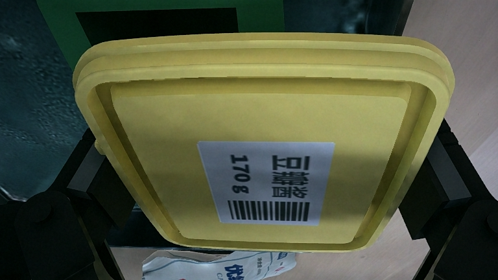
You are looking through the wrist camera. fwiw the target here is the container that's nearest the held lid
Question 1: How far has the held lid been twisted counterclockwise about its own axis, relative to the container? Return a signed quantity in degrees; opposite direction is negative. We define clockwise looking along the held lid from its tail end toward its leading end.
+1
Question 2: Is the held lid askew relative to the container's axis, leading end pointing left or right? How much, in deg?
0°
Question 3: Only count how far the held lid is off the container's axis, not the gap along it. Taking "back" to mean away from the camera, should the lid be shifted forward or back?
back
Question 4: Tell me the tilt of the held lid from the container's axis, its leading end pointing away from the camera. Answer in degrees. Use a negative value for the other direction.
-1
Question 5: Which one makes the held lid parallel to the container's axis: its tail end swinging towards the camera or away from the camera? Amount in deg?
Towards, 1°
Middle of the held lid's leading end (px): (257, 168)
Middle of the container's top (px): (182, 88)
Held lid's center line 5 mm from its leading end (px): (256, 184)
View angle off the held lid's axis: 58°
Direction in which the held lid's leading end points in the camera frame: [0.06, -0.81, 0.59]
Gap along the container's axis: 34.8 mm
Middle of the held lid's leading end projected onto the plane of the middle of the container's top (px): (261, 75)
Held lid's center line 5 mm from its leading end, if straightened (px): (256, 184)
